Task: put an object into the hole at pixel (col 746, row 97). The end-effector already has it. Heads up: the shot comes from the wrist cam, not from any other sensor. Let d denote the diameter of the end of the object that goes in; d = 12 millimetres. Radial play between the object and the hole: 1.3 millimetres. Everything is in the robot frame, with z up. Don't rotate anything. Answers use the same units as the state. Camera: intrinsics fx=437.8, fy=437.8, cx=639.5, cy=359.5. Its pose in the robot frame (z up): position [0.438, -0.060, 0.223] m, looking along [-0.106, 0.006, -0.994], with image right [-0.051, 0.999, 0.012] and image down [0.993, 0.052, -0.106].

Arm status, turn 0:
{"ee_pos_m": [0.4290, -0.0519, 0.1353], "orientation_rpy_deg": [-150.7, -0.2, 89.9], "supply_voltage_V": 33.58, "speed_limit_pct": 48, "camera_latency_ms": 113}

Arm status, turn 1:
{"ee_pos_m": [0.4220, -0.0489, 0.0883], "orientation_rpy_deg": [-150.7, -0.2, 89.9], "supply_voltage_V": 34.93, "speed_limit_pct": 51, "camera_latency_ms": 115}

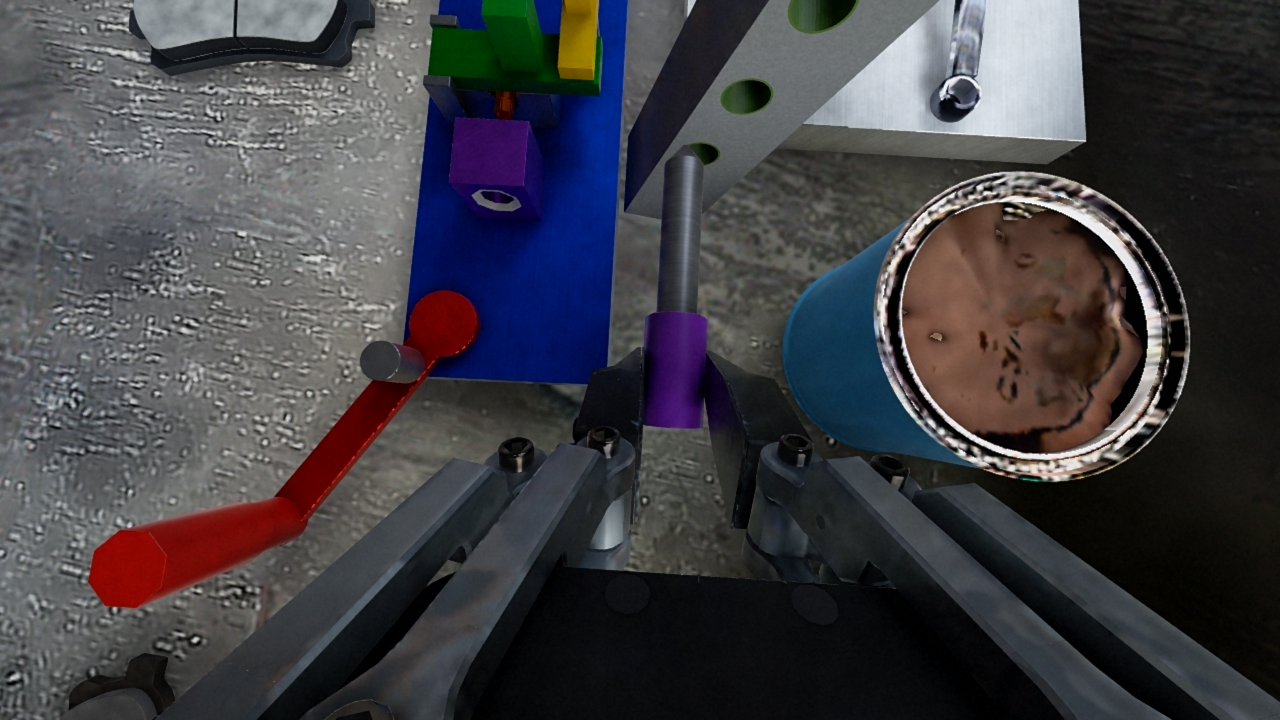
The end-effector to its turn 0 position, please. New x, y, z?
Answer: [0.4290, -0.0519, 0.1353]
